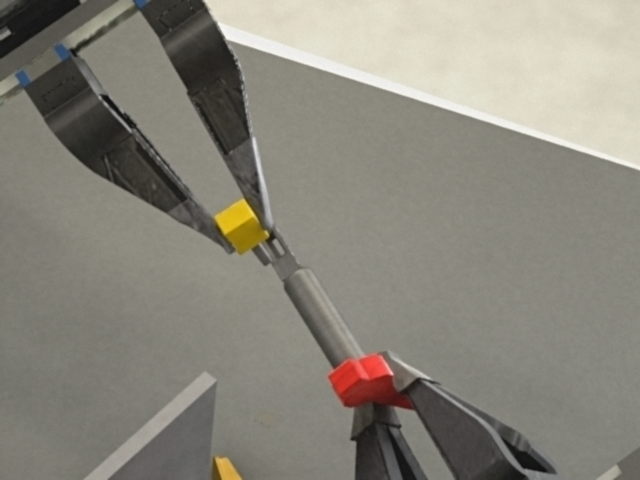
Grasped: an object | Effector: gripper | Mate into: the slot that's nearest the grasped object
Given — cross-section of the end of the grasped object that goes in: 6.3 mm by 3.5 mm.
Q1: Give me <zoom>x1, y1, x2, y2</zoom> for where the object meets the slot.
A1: <zoom>180, 190, 330, 340</zoom>
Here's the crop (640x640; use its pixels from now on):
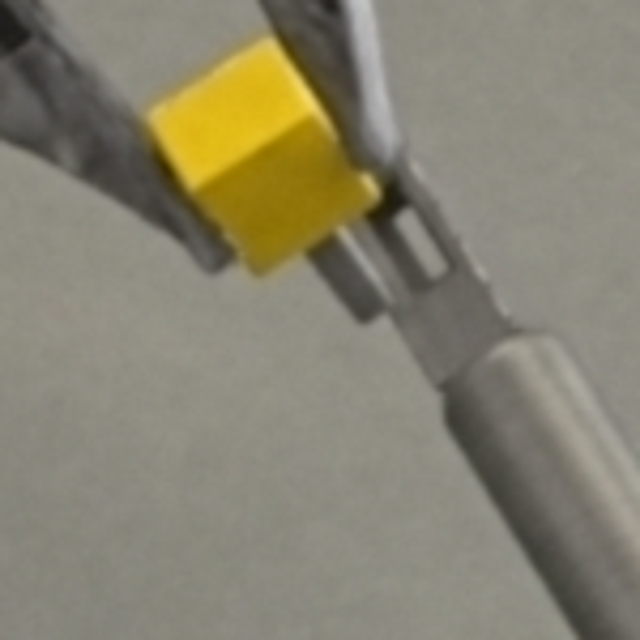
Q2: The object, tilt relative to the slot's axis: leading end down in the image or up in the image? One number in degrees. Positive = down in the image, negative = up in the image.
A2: 12.8
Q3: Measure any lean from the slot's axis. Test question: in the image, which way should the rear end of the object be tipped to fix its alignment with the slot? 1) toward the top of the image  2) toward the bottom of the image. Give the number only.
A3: 2
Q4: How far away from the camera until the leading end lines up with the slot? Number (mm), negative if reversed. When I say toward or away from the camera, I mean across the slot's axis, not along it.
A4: 7
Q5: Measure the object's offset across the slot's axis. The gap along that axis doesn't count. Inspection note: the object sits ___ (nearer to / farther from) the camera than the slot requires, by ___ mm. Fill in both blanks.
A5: Nearer to, 7 mm
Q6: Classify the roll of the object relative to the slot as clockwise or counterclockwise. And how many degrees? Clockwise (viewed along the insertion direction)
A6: Counterclockwise, 0.4°
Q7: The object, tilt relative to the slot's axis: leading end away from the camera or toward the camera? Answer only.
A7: Away
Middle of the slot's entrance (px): (398, 235)
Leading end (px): (368, 299)
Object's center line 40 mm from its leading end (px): (253, 146)
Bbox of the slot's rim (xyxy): [348, 172, 448, 299]
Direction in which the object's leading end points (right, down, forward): [0.20, 0.31, 0.93]
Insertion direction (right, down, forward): [0.42, 0.14, 0.90]
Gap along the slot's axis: 16 mm
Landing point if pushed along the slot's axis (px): (452, 326)
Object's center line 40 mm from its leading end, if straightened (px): (147, 230)
